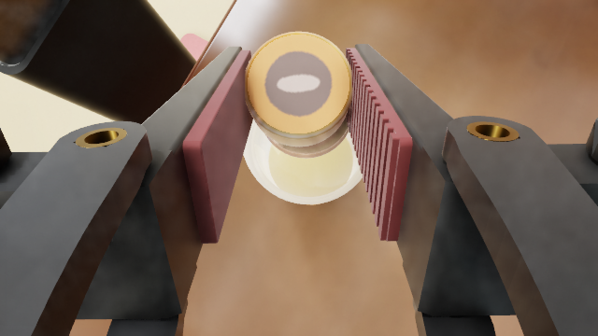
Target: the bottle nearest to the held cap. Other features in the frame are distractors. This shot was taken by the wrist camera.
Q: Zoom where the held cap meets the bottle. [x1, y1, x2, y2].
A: [200, 40, 390, 230]
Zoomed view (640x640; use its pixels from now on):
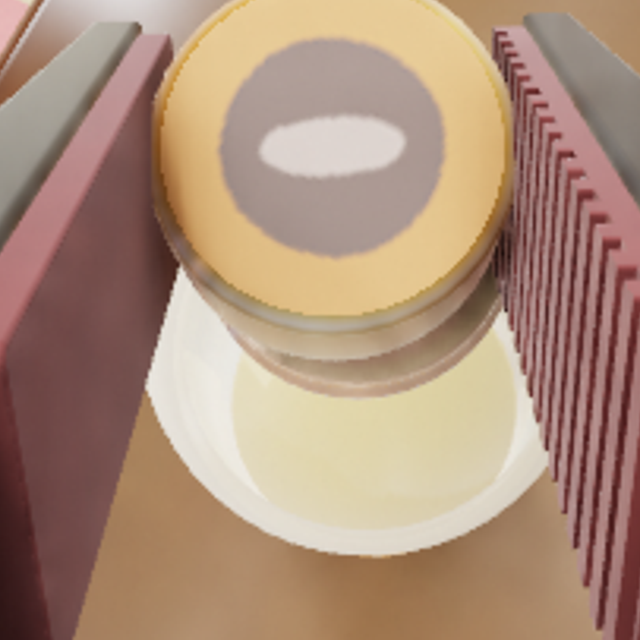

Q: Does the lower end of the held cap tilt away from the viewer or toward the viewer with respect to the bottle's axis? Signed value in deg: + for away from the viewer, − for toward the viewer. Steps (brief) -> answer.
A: Lower end at (334, 192)
10 mm back along its center line: (332, 159)
If it were straight, that would be at (329, 158)
The difference has a component of 2.0 px toward the viewer
At about 11.09 px/mm, that's 2.0 / 11.09 = 0.2 mm
Its top leans asin(0.2 / 10) = 1° that way, so its lower end points away from the viewer
=> 1
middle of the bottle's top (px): (357, 228)
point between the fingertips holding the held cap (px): (333, 143)
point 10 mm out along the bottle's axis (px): (354, 200)
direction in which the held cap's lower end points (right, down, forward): [0.01, 0.09, 1.00]
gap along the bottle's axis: 12.9 mm
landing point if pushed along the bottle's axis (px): (339, 229)
